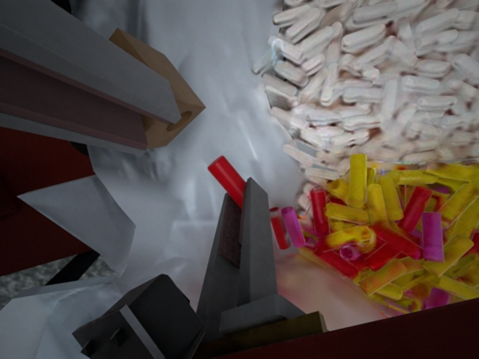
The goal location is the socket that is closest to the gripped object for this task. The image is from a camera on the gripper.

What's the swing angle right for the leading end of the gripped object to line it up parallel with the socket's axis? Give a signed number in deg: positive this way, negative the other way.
1
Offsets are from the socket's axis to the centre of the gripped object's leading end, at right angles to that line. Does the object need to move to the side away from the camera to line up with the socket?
No
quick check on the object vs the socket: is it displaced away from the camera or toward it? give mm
away from the camera, 11.5 mm
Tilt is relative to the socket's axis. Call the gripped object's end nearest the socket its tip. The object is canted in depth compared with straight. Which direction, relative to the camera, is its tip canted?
Toward the camera
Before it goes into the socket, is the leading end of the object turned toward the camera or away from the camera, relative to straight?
toward
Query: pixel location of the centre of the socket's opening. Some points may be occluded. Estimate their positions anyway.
(179, 121)
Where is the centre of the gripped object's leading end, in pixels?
(214, 161)
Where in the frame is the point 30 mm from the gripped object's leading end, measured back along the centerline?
(241, 192)
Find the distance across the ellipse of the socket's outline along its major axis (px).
31 px
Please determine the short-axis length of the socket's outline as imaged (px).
10 px
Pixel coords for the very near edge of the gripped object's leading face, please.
(215, 162)
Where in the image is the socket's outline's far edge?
(182, 124)
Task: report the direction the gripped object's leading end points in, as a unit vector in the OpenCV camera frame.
[-0.62, -0.75, -0.24]
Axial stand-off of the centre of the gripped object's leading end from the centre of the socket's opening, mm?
33.2 mm
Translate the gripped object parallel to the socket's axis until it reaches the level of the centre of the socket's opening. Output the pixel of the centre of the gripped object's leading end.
(184, 124)
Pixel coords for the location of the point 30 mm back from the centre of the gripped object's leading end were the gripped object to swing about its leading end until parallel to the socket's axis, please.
(241, 194)
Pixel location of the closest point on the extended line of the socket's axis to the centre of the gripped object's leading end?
(212, 161)
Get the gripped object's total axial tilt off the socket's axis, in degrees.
11°
